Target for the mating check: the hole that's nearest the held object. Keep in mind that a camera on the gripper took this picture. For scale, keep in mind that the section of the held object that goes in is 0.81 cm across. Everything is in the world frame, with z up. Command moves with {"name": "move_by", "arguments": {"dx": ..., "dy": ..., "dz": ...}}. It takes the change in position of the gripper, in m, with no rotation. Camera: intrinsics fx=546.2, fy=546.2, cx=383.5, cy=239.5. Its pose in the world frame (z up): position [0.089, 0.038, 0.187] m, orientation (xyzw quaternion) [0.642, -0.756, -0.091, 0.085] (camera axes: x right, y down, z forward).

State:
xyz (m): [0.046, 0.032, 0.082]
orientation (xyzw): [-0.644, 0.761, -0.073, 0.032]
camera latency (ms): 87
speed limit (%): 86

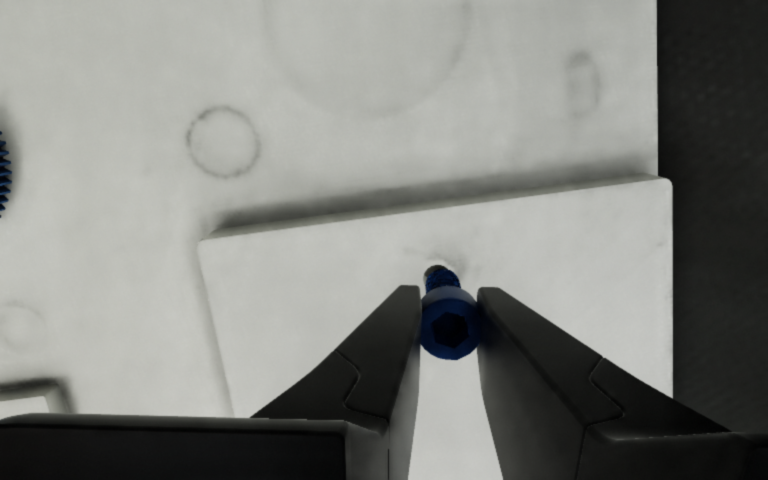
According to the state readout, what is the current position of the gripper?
[0.046, 0.032, 0.082]
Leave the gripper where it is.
{"name": "move_by", "arguments": {"dx": 0.000, "dy": 0.000, "dz": 0.000}}
